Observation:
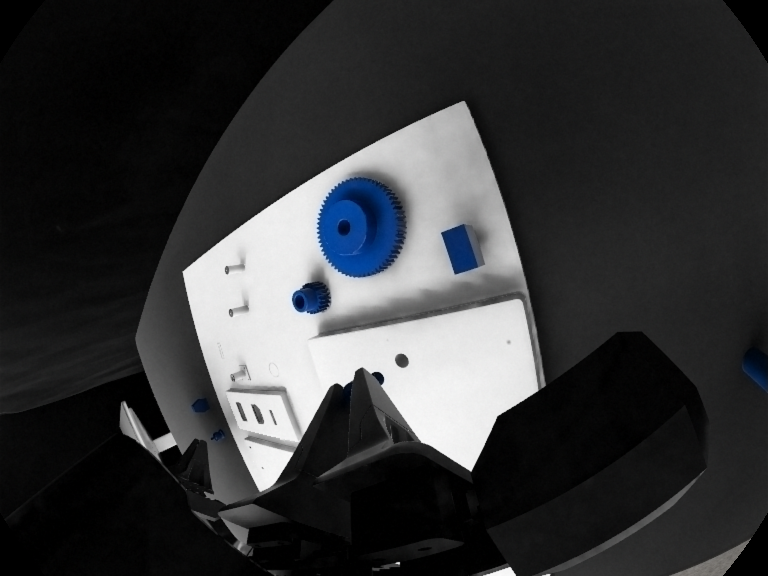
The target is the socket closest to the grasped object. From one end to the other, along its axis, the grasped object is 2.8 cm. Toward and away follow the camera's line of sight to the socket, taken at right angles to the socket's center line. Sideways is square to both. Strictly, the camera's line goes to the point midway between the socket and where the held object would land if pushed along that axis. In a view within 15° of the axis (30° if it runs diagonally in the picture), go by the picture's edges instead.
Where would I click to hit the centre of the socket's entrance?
(401, 360)

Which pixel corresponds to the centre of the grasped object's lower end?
(377, 378)

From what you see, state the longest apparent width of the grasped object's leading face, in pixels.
15 px

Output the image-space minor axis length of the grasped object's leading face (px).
13 px

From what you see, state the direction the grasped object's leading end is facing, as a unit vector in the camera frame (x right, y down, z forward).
[0.34, -0.01, 0.94]

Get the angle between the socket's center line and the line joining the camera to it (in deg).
35°

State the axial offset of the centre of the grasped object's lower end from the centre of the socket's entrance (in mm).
23.9 mm

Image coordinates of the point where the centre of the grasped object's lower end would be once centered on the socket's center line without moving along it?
(380, 376)

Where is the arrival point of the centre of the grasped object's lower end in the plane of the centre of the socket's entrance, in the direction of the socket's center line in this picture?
(398, 363)

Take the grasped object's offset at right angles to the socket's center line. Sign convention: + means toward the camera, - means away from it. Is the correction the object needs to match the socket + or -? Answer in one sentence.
The correction is +.

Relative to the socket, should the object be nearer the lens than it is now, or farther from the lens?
Nearer

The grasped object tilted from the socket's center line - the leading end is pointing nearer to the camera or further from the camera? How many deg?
Hard to tell from this view: somewhere between 6° nearer and 24° further. A closer look or another angle would help.
